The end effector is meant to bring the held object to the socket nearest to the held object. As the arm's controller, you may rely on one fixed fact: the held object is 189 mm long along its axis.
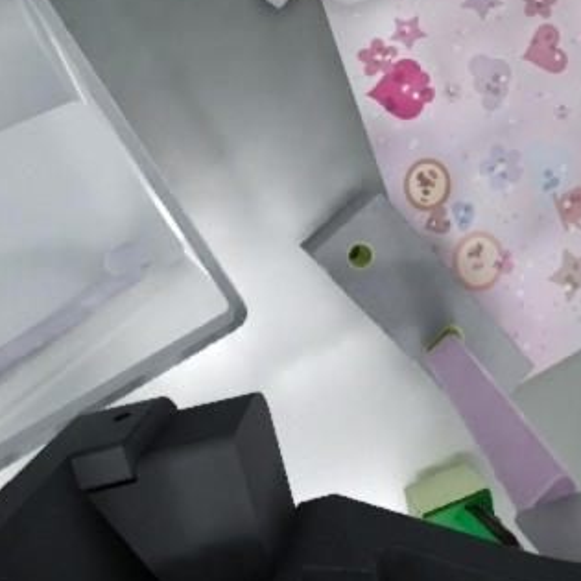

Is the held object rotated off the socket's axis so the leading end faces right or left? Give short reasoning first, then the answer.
Leading end at (442, 348)
50 mm back along its center line: (478, 400)
If it were straight, that would be at (496, 387)
The difference has a component of 17.4 px left
At about 2.94 px/mm, that's 17.4 / 2.94 = 5.9 mm
Its tail end leans asin(5.9 / 50) = 7° that way, so its leading end points right
=> right

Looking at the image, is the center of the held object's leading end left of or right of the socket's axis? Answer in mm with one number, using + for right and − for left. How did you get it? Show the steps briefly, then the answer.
Leading end at (442, 348), socket at (444, 345)
Gap along the axis ≈ 4.9 mm
Pushed straight in, it lands at (437, 345)
Its miss has a component of 6.6 px left
Scale that way ≈ 2.38 px/mm
Offset = 6.6 / 2.38 = 2.8 mm
=> -2.8

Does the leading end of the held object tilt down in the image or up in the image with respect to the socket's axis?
up
